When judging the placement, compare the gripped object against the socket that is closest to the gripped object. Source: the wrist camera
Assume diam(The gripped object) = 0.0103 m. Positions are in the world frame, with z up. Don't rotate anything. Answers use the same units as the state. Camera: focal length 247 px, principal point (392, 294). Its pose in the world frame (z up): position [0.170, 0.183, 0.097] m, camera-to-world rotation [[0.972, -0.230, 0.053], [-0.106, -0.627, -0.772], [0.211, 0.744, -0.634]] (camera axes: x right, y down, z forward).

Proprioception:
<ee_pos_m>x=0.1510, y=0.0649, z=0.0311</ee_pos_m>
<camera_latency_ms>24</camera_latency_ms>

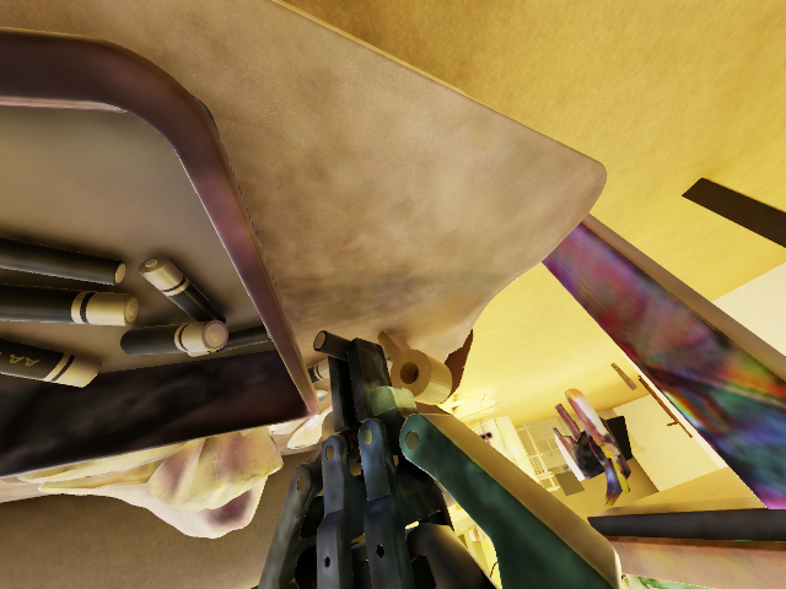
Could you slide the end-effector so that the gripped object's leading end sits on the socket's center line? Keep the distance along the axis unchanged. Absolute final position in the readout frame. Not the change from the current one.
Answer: x=0.1513, y=0.0651, z=0.0310

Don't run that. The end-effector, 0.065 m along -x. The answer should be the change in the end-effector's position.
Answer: x=-0.0650, y=0.0000, z=0.0000
